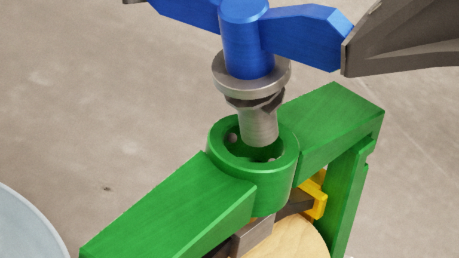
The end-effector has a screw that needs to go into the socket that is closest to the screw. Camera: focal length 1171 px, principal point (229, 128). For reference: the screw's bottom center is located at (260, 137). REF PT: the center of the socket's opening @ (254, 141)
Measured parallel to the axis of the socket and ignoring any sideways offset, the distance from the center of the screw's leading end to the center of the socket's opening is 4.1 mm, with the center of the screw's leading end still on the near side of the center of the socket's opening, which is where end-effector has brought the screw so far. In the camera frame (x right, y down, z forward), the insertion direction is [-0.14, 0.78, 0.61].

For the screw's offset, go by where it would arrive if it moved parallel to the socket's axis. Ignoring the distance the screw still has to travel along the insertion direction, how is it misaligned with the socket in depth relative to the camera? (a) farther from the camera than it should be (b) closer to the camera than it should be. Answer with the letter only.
b
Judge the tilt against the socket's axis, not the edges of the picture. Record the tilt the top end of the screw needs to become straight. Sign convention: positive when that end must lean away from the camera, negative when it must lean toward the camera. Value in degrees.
7°
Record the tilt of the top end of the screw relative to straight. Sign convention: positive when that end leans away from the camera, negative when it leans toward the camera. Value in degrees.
-7°
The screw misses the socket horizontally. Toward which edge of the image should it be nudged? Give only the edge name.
left
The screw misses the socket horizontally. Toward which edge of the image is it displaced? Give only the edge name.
right
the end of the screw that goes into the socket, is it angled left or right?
right
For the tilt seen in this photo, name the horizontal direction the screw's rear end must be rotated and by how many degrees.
Right, 14°
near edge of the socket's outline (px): (250, 160)
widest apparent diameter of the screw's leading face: 38 px
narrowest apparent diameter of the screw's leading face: 26 px
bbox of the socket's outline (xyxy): [223, 121, 284, 161]
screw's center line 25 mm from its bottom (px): (252, 77)
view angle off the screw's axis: 47°
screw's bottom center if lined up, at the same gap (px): (256, 131)
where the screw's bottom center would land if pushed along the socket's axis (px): (258, 147)
